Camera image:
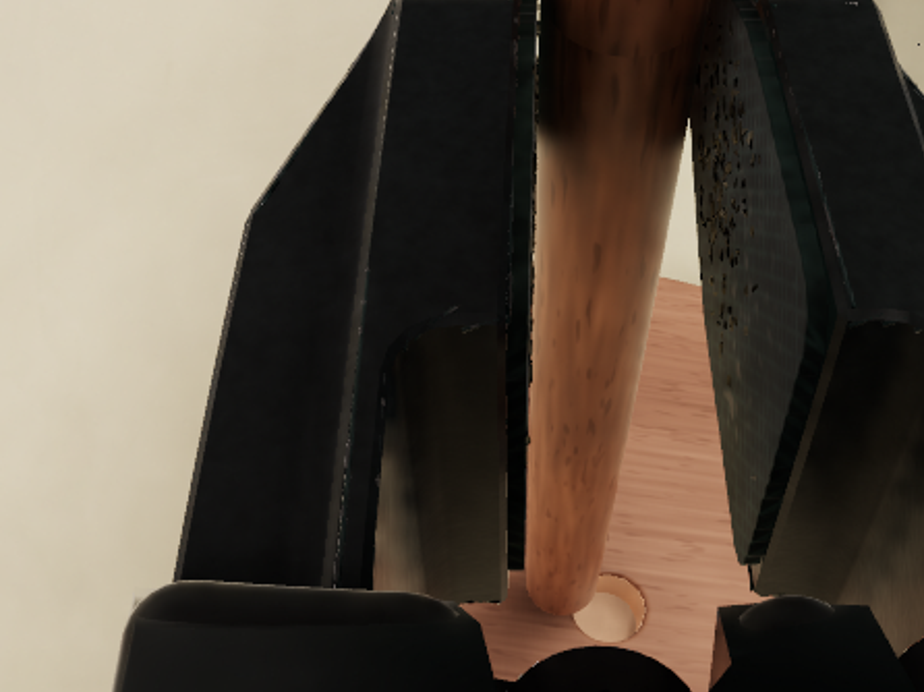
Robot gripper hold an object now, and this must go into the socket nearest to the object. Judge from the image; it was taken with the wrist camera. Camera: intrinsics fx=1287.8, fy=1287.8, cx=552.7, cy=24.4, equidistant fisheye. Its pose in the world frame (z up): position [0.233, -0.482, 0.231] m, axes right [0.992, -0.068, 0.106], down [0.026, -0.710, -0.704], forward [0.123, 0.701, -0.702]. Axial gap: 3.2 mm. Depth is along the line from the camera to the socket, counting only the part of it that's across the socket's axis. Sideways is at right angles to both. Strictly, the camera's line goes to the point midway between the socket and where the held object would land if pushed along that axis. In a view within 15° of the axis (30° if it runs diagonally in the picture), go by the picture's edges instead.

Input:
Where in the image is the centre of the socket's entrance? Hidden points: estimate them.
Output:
(609, 606)

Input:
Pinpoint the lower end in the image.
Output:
(561, 583)

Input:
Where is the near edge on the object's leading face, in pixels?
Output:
(549, 614)

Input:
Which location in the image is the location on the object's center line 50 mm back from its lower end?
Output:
(572, 487)

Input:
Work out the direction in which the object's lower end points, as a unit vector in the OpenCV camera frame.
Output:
[-0.02, 0.64, 0.76]

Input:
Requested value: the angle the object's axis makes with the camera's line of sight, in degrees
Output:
15°

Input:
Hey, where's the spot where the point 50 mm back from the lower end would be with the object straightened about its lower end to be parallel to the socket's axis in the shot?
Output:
(602, 459)

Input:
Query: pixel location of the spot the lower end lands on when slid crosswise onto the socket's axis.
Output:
(612, 600)

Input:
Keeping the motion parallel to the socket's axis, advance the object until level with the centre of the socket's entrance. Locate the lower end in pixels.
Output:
(559, 589)

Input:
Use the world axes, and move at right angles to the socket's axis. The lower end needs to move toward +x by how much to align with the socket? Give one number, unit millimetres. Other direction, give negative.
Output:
8.4

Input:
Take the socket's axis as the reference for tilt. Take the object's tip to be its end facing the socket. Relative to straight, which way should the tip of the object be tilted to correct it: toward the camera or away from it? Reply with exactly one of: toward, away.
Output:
toward

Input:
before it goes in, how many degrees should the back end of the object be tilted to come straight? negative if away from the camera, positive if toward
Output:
-6°

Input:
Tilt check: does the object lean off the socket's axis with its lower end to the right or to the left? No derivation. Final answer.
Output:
right

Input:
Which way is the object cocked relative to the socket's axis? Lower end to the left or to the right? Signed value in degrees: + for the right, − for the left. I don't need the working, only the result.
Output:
3

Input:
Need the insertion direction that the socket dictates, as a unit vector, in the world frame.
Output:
[0.00, 0.00, -1.00]

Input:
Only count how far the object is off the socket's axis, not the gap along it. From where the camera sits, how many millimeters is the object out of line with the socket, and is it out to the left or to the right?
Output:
9.1 mm, to the left

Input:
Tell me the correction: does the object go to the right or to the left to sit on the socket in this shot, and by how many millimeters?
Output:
To the right, 9.1 millimeters

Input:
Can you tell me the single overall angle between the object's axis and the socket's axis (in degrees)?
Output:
7°

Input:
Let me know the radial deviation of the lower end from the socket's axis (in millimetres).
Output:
9.1 mm
